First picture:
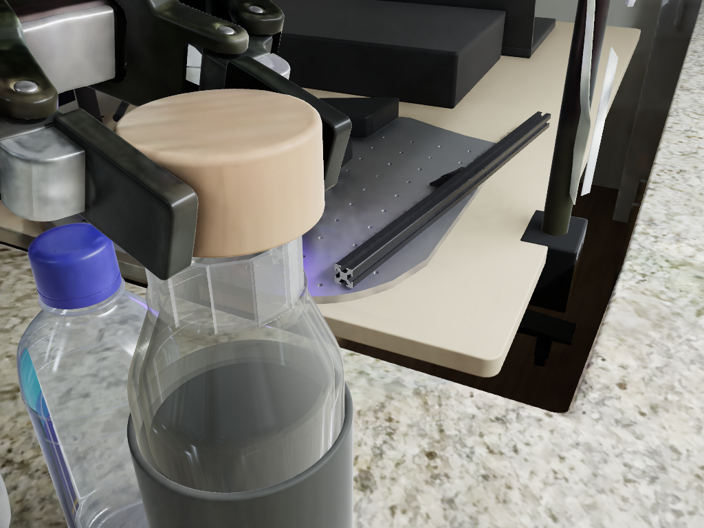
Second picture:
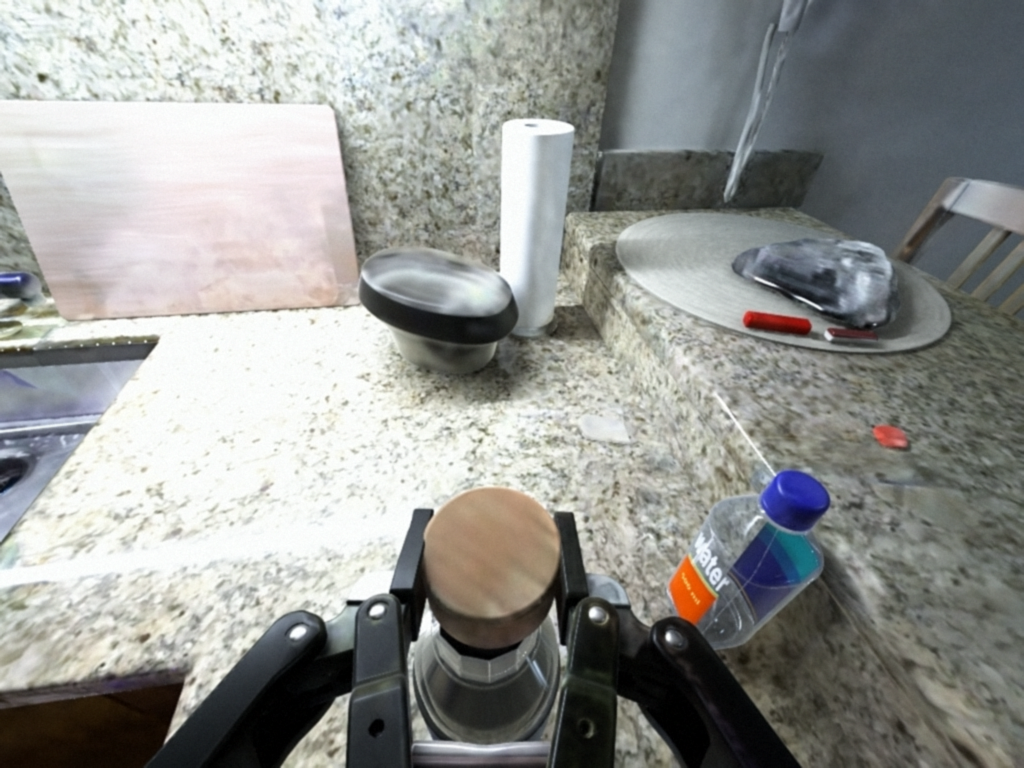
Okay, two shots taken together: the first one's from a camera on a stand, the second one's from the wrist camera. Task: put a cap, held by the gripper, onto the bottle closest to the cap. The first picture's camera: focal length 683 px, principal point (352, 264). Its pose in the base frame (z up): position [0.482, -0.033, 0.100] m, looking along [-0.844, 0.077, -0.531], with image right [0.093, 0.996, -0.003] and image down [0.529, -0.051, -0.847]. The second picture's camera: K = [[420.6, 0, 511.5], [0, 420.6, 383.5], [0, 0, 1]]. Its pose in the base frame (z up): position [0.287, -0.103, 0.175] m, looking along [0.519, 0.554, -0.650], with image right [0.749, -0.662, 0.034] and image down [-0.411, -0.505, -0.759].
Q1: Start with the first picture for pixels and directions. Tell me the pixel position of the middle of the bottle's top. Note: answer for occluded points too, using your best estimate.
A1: (221, 224)
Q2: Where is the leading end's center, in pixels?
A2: (228, 209)
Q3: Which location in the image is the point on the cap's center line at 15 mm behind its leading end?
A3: (221, 151)
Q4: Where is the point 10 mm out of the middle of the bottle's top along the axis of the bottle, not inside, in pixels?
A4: (216, 189)
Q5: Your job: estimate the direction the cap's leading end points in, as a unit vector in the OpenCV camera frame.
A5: [0.01, 0.85, 0.52]
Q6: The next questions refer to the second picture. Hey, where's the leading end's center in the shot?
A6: (491, 576)
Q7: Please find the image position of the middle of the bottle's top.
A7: (485, 600)
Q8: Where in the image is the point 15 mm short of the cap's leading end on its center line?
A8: (491, 556)
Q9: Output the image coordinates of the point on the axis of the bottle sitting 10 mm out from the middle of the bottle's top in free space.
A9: (485, 588)
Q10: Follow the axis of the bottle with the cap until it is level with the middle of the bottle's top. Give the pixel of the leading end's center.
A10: (491, 584)
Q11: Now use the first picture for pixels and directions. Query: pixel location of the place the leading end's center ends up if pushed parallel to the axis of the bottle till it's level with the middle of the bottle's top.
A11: (231, 234)
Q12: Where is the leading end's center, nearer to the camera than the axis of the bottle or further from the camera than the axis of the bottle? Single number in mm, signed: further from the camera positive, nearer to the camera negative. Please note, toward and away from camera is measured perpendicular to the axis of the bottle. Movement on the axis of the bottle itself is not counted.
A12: -5.5
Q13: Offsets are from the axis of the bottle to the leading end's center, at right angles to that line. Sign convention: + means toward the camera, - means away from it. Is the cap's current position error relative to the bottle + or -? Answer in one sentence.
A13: The error is +.
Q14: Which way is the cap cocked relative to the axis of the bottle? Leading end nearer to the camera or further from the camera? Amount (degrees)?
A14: 1° nearer
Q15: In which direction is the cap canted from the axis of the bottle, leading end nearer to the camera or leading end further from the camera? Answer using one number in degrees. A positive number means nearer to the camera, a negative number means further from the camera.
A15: 1
